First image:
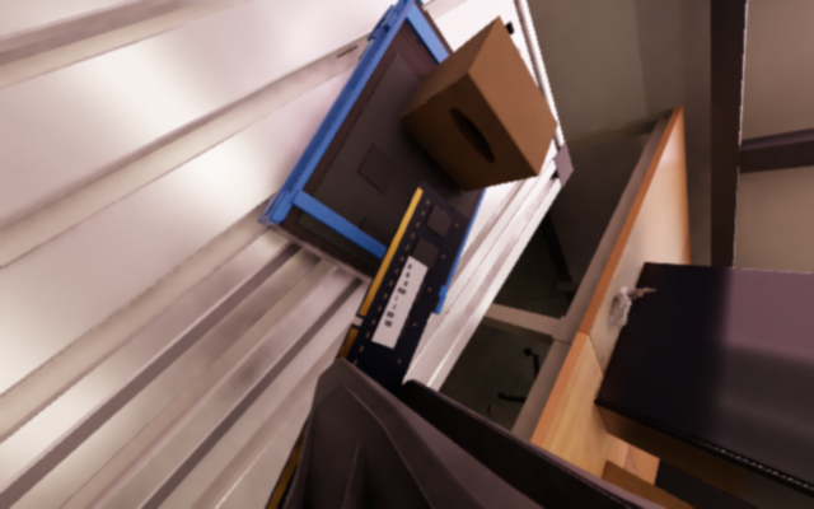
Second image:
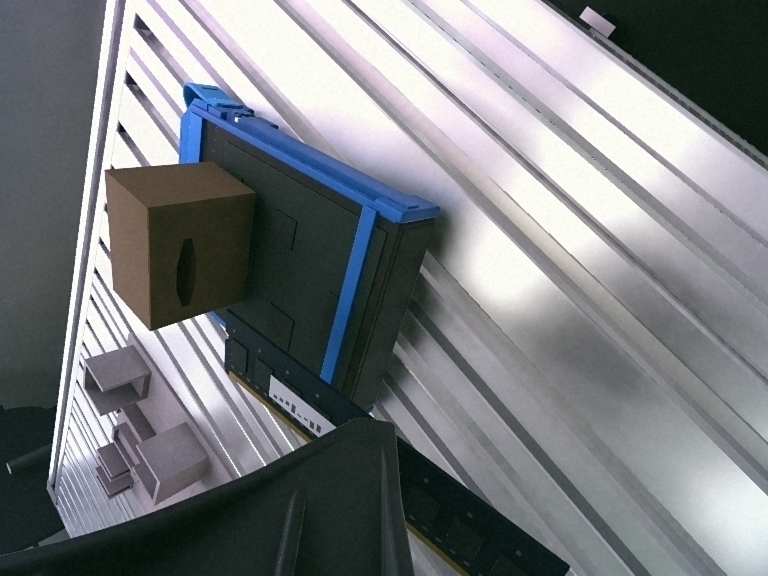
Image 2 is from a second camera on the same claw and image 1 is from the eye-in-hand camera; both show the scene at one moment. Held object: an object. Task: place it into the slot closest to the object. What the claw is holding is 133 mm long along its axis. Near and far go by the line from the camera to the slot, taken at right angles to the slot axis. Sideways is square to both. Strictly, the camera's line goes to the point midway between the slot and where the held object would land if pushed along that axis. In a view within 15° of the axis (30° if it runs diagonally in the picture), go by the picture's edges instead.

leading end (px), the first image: (445, 201)
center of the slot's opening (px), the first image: (474, 137)
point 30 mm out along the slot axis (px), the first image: (450, 186)
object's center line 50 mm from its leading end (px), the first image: (395, 316)
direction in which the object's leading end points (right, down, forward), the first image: [0.40, -0.89, 0.21]
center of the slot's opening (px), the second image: (186, 273)
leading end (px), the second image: (226, 341)
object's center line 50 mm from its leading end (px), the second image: (317, 414)
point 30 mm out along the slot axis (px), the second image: (225, 311)
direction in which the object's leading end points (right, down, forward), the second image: [-0.77, -0.44, 0.45]
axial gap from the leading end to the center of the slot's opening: 42.2 mm
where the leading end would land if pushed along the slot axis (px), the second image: (170, 285)
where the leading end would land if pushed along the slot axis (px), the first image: (481, 126)
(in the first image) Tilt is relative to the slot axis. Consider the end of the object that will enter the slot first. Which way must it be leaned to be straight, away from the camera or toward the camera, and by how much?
Away from the camera, 4.7°
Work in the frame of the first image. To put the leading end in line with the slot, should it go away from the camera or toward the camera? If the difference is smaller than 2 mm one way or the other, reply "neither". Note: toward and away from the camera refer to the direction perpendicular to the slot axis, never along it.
away
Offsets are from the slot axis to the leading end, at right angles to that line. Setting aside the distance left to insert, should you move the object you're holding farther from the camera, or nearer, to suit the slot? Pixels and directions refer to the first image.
Farther
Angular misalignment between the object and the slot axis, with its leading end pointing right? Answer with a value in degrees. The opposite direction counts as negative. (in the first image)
-1.8
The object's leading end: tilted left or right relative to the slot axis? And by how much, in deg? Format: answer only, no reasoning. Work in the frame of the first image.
left, 1.8°
